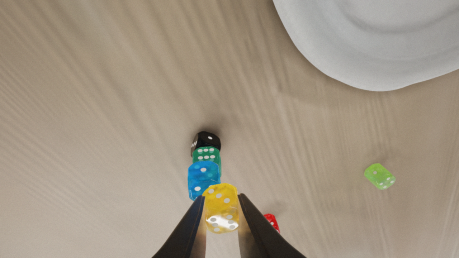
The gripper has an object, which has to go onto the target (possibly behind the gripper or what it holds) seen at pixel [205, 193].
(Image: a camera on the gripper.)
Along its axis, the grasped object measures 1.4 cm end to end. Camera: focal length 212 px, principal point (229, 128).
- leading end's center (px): (221, 194)
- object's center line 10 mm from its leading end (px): (222, 214)
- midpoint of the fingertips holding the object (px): (219, 201)
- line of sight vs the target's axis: 47°
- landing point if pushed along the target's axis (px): (221, 190)

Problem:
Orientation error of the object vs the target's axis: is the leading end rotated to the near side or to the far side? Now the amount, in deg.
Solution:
far side, 1°

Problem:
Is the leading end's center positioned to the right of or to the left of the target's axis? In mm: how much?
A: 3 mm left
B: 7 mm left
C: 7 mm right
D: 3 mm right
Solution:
C

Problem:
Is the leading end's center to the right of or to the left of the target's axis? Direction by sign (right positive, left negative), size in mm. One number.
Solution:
+7

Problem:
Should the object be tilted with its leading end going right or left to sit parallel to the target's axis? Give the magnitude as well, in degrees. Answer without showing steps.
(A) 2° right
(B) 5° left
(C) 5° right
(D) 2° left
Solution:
B

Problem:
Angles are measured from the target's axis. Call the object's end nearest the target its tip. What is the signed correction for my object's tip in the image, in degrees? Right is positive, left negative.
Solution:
-5°
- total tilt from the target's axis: 5°
